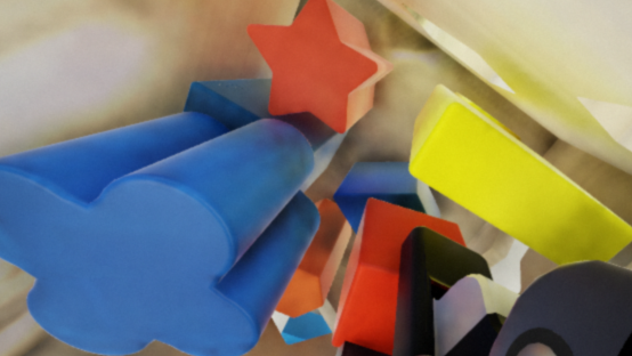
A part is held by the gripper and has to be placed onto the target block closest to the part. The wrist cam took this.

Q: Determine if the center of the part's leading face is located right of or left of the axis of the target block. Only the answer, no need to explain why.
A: right
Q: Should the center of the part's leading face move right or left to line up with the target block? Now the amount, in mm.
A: 3.0 mm left
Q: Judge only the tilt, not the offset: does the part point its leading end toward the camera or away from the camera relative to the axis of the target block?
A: toward
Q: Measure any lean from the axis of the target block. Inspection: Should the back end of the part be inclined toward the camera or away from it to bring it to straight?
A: The back end should be inclined 1.5° toward the camera.
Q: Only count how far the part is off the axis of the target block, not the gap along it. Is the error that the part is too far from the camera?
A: No
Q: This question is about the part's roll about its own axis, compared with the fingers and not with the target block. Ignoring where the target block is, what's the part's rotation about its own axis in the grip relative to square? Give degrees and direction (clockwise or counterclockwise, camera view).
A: 13.0° counterclockwise
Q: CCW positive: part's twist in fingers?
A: +13.0°
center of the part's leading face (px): (400,246)
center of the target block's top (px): (394,228)
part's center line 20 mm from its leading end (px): (397,287)
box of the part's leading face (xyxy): [346, 194, 459, 288]
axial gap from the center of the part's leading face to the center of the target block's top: 13.3 mm
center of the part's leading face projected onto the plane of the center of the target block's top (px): (402,226)
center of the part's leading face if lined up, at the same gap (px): (391,248)
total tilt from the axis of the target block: 1.6°
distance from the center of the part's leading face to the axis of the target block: 3.3 mm
